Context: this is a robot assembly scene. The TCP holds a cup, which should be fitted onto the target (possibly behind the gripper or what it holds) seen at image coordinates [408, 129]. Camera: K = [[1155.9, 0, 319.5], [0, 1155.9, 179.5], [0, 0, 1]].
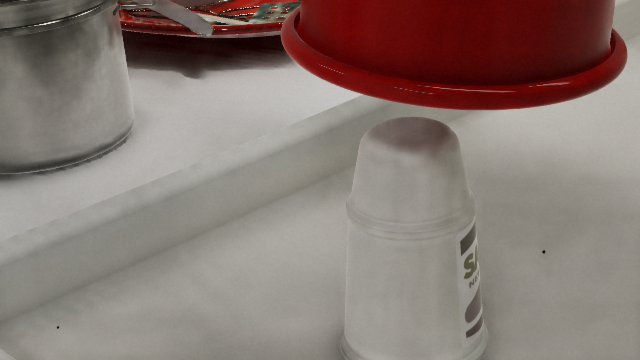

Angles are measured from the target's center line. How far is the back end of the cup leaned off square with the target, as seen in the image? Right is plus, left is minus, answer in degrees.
5°

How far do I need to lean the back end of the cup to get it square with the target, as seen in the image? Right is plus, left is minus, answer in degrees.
-5°

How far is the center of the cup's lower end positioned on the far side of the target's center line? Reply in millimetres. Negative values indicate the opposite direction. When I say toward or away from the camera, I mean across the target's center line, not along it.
-2.3

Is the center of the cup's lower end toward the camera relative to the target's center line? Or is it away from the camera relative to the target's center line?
toward

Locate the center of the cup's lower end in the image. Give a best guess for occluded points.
[450, 49]

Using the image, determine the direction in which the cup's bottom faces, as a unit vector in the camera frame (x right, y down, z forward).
[-0.03, 0.90, 0.44]

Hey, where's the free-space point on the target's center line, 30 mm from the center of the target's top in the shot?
[405, 27]

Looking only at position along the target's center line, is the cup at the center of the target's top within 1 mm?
no

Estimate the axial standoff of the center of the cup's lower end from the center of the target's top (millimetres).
24.1 mm

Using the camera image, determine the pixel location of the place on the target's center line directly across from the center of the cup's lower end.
[406, 47]

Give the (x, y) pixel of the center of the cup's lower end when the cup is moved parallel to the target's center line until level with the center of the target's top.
[452, 131]

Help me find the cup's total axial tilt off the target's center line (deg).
5°
